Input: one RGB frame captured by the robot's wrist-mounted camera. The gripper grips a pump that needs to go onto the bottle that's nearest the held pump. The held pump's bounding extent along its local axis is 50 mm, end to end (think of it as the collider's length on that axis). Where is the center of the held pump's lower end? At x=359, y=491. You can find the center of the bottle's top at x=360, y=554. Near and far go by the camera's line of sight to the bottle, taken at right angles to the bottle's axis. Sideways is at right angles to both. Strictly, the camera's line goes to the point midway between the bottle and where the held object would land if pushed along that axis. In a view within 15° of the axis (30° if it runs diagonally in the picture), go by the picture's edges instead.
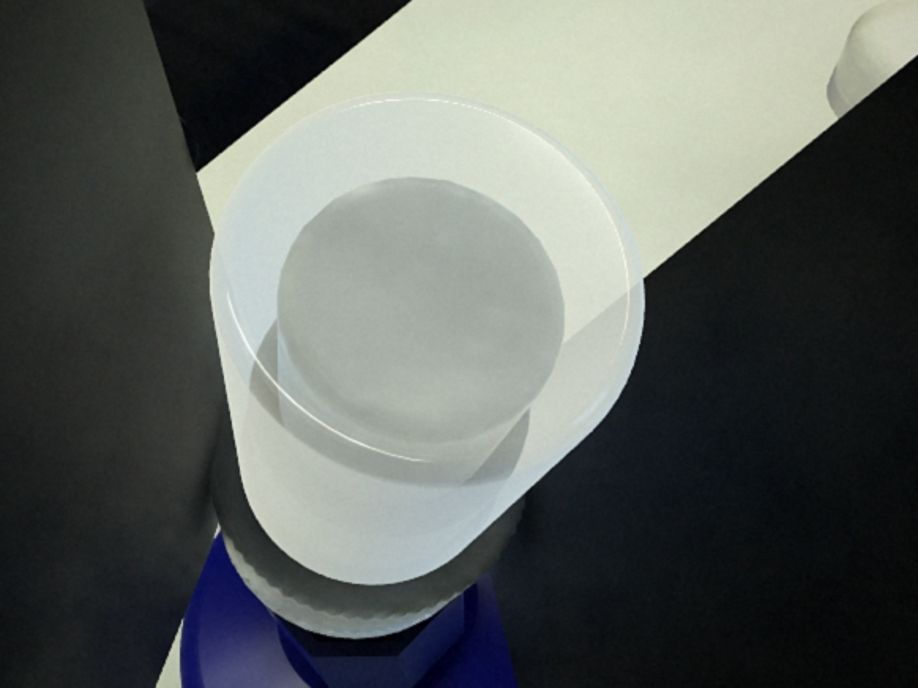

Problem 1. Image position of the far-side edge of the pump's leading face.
x=322, y=367
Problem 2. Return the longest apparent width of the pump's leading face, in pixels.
276 px
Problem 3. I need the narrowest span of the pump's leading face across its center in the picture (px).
273 px
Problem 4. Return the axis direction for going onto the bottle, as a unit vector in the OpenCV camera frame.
[0.05, 0.61, 0.79]
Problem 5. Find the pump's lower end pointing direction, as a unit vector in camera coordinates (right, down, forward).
[-0.17, 0.41, 0.89]
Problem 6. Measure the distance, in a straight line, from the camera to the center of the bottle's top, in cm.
9.4 cm
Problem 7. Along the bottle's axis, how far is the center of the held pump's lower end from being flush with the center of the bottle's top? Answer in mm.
7 mm
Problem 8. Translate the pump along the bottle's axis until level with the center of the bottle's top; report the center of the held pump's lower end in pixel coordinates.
x=368, y=520
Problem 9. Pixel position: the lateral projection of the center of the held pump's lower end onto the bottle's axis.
x=350, y=527
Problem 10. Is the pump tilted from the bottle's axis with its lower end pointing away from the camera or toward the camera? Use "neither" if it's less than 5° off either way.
Away
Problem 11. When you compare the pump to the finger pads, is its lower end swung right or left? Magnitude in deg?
Right, 1°
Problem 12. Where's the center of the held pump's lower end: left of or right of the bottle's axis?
Right
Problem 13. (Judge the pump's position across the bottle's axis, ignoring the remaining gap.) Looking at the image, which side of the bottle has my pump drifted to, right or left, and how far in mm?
Right, 2 mm
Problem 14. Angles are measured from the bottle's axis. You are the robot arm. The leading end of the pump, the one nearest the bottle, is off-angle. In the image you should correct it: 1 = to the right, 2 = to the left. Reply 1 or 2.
1
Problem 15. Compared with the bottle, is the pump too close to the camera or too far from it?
Too far
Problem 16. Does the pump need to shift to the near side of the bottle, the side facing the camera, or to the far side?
near
